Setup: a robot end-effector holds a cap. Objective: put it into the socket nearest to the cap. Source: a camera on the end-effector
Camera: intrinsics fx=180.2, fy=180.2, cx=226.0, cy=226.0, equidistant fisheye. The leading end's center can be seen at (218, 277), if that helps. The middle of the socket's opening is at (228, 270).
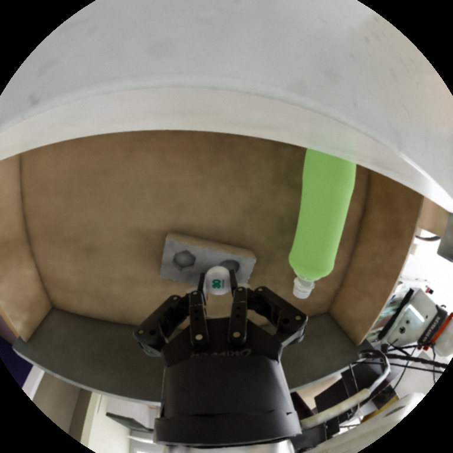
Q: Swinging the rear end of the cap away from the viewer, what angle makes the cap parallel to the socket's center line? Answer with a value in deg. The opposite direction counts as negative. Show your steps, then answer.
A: If it were straight, the cap would be seen about 35° from end-on
It's seen about 27° from end-on
Its rear end leans 35 - 27 = 8° toward the viewer, so its leading end points away from the viewer
So: 8
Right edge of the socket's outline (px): (240, 267)
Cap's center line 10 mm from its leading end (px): (218, 281)
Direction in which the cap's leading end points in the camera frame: [-0.06, -0.18, 0.98]
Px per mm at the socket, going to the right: 0.8
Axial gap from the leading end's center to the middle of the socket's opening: 8.7 mm
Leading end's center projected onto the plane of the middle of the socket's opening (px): (217, 273)
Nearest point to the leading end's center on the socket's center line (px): (229, 274)
